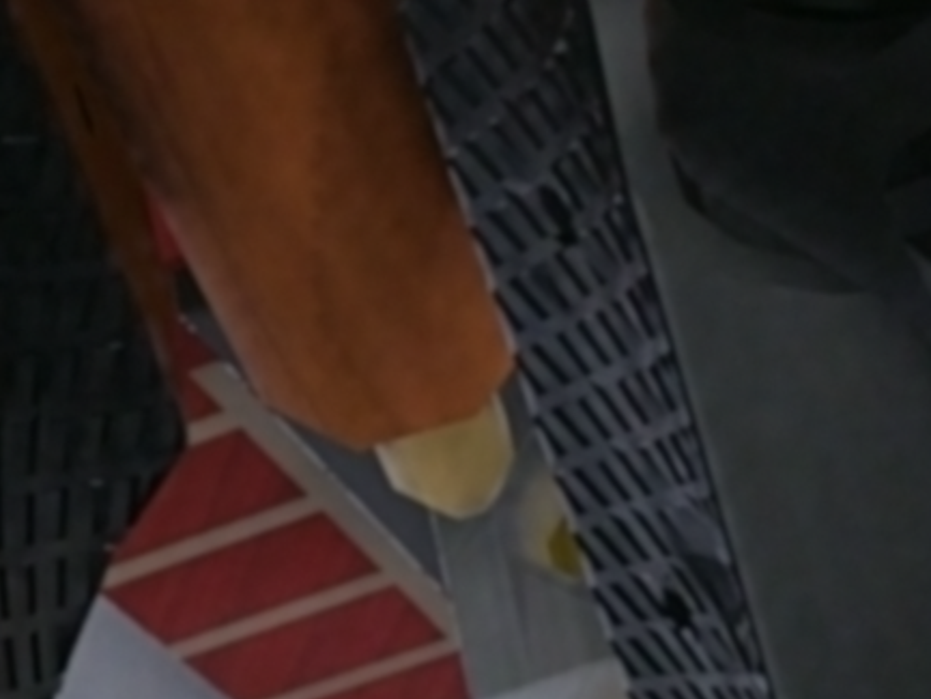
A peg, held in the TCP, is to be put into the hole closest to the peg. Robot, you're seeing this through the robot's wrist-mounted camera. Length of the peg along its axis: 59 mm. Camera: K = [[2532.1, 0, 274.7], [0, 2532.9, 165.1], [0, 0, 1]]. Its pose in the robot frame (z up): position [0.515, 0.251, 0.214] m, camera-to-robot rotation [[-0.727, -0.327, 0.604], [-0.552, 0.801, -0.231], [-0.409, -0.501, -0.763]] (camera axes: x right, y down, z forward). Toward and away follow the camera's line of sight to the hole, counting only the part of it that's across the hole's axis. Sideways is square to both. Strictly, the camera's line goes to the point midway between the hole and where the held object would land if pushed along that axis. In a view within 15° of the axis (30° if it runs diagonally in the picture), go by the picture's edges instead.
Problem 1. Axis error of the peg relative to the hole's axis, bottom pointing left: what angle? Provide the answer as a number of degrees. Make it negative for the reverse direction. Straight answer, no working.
9

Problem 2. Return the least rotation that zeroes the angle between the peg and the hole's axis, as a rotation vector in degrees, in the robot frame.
[-9, 4, 0]

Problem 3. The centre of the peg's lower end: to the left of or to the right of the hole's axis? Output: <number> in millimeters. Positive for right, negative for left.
-4.1

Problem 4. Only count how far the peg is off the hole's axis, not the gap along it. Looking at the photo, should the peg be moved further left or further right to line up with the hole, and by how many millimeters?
Further right, 4.1 mm

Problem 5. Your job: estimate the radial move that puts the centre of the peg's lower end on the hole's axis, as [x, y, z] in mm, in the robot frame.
[-2.4, -3.5, 0.0]
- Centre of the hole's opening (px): (580, 500)
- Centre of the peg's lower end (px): (466, 490)
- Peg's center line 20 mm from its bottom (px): (369, 265)
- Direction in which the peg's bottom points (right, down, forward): [0.27, 0.59, 0.76]
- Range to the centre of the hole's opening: 13.2 cm
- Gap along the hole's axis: 6.0 mm
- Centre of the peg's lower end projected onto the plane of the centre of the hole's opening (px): (507, 537)
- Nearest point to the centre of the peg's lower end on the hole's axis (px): (542, 451)
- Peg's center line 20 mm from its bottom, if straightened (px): (306, 306)
